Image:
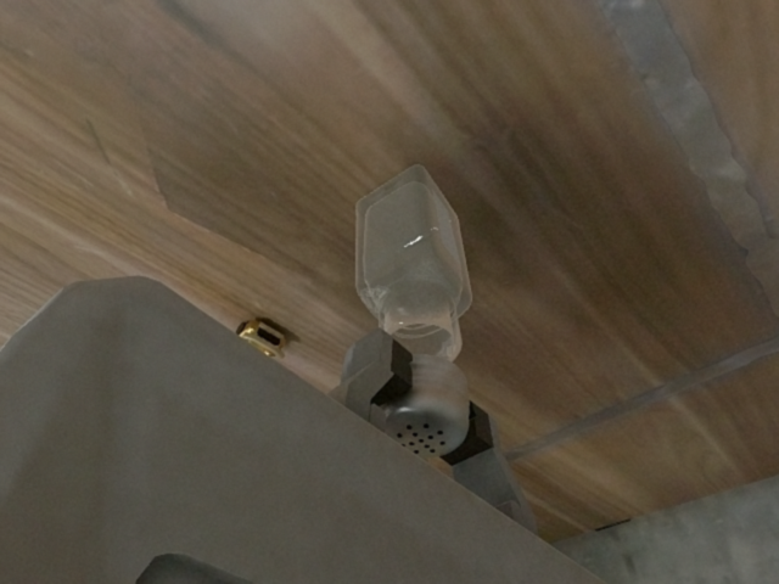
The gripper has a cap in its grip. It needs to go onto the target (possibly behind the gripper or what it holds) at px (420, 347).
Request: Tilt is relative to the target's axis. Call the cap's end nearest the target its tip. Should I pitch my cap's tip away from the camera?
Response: No.

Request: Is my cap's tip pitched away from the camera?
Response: Yes.

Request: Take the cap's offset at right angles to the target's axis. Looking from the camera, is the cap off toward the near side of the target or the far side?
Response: Far side

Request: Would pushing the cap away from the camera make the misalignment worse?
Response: Yes

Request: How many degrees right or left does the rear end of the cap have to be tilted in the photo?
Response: 4° right.

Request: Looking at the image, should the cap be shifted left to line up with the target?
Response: No
